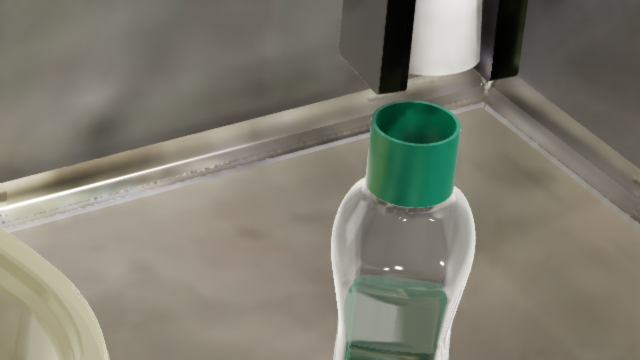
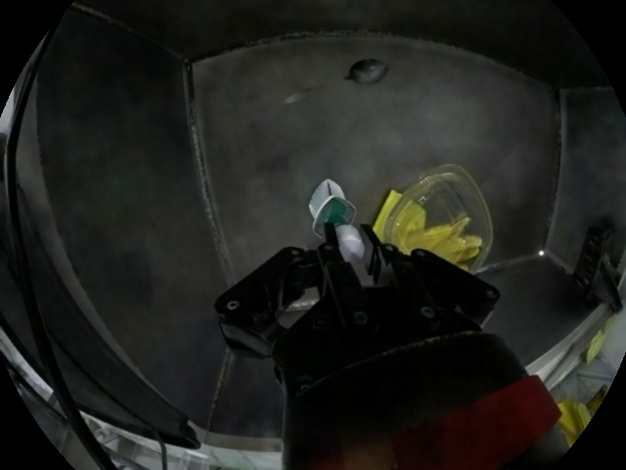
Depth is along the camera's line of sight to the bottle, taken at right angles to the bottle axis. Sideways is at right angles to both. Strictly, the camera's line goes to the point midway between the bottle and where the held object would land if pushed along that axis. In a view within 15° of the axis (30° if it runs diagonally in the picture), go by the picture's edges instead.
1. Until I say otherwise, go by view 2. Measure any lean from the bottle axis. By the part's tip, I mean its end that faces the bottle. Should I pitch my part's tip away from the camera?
Yes.

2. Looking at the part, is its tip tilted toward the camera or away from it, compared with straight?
toward

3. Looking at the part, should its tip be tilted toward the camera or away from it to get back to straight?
away

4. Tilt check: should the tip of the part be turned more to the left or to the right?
left

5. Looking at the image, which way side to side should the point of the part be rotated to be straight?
Left

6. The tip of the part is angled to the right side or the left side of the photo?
It is angled to the right side.

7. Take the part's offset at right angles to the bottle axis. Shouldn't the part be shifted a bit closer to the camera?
No

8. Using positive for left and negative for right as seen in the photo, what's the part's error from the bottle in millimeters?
-2 mm

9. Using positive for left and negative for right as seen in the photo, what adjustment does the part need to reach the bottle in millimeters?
+2 mm

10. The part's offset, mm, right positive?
2 mm
